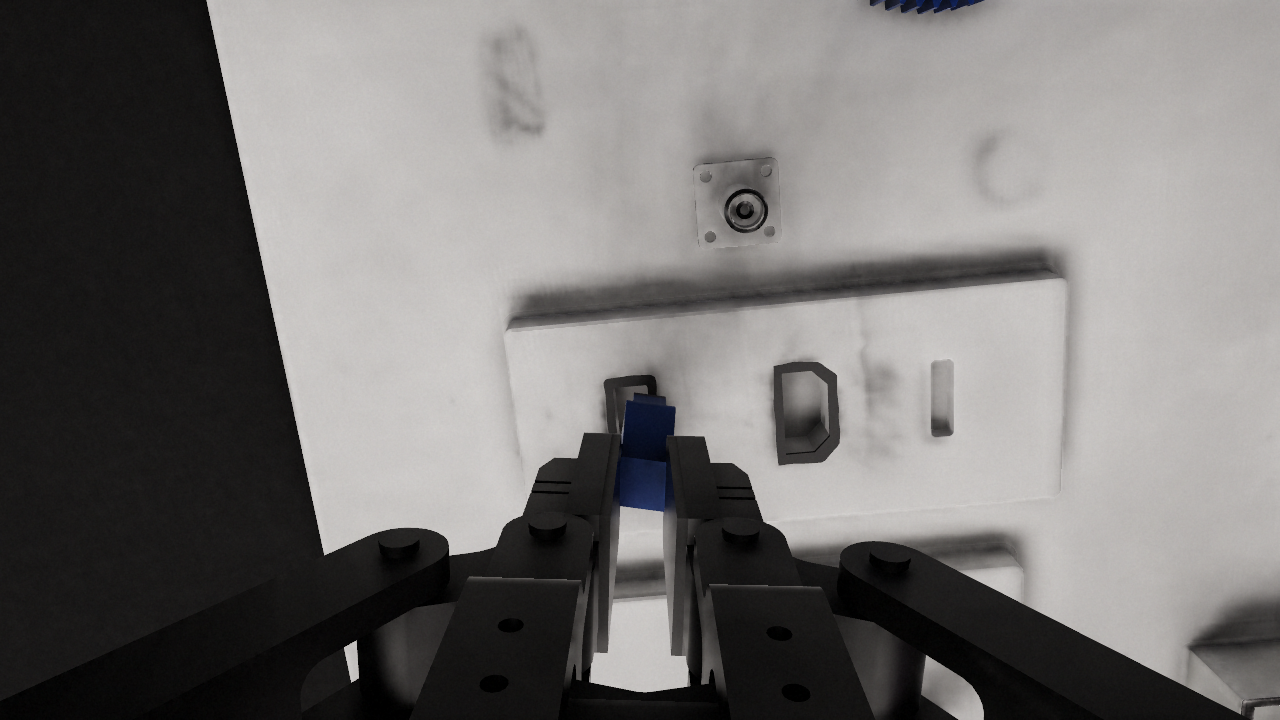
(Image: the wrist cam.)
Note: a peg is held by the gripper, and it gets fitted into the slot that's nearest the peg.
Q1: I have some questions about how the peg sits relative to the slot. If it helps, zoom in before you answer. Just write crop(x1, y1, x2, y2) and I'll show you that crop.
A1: crop(570, 350, 740, 520)
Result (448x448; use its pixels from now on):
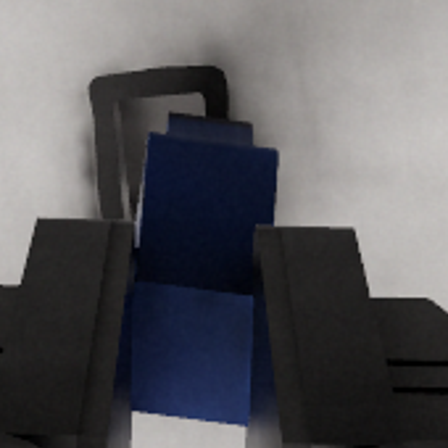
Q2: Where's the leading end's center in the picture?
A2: (194, 225)
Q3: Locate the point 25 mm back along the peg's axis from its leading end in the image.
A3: (192, 349)
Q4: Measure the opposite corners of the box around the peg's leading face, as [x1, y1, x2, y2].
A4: [137, 111, 252, 336]
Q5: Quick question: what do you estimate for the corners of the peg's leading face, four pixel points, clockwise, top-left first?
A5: (168, 111), (252, 123), (219, 336), (137, 325)
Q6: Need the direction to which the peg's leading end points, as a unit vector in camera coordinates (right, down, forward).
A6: [0.01, -0.26, 0.97]
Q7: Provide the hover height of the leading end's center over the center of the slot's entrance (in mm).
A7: 3.8 mm
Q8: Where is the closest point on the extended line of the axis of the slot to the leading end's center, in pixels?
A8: (168, 225)
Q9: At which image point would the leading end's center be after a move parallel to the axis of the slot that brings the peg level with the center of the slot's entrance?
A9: (194, 209)
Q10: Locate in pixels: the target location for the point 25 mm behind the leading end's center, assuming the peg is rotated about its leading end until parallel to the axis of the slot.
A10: (195, 352)
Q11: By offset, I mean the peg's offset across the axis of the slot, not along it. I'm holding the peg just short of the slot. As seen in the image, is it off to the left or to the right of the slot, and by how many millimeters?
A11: To the right, 2.1 mm
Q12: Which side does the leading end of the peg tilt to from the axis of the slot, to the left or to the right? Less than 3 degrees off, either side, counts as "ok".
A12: ok
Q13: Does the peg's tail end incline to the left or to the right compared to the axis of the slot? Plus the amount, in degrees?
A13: 0 degrees
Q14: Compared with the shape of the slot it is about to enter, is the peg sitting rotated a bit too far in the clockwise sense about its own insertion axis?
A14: Yes
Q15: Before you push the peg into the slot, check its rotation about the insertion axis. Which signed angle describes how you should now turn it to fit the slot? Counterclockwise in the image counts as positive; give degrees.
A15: +13°
